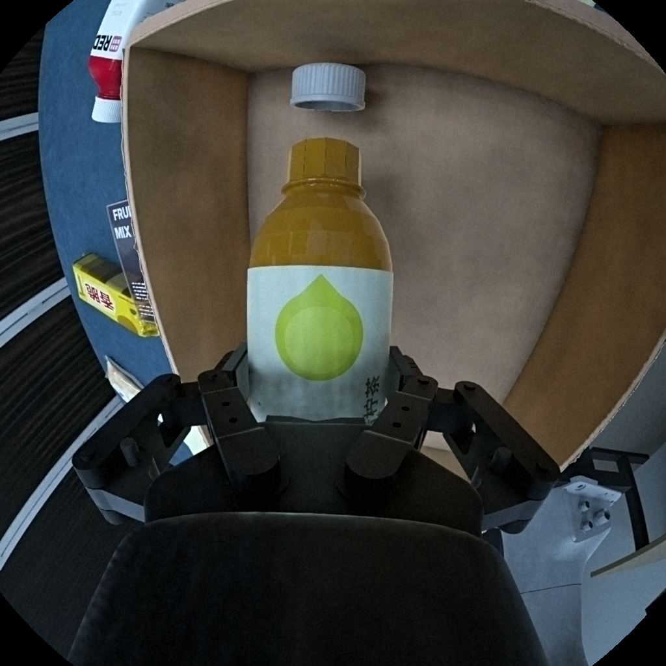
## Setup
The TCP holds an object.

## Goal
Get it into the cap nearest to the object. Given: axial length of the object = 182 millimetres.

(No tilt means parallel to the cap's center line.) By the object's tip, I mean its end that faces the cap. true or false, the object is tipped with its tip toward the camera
false
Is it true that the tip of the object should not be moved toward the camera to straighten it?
No
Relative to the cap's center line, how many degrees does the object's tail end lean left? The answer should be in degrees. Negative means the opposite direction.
0
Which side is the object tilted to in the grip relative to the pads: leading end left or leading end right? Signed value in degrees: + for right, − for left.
0
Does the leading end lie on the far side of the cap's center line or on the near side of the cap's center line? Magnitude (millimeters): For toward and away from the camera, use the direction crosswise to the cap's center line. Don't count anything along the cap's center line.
Can't tell exactly from this view: somewhere between 34.0 mm to the near side and 17.0 mm to the near side. I'd look again from closer, or from another side.
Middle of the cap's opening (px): [327, 106]
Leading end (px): [325, 154]
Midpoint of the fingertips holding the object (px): [318, 361]
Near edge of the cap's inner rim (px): [327, 101]
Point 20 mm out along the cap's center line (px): [325, 138]
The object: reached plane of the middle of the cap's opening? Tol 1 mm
No
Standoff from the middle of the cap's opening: 29.0 mm
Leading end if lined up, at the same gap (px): [324, 153]
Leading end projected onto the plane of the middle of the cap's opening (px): [328, 99]
